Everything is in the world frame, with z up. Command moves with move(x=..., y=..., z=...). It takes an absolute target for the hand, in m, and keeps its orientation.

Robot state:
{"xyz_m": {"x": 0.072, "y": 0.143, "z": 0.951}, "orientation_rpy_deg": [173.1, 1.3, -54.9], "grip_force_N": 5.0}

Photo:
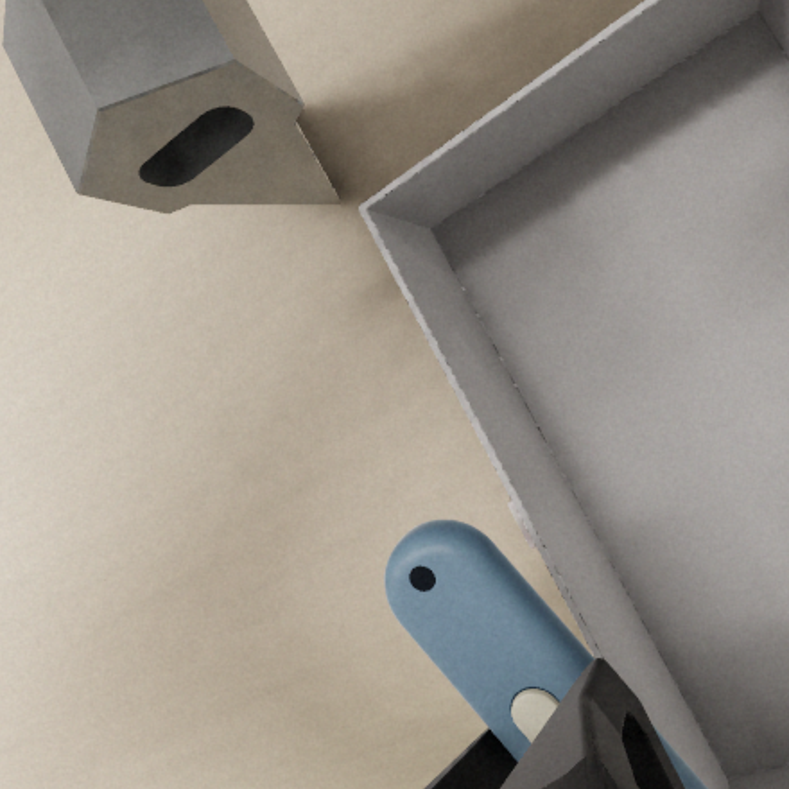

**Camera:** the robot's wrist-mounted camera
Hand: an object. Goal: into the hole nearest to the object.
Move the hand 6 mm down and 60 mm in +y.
move(x=0.072, y=0.203, z=0.945)
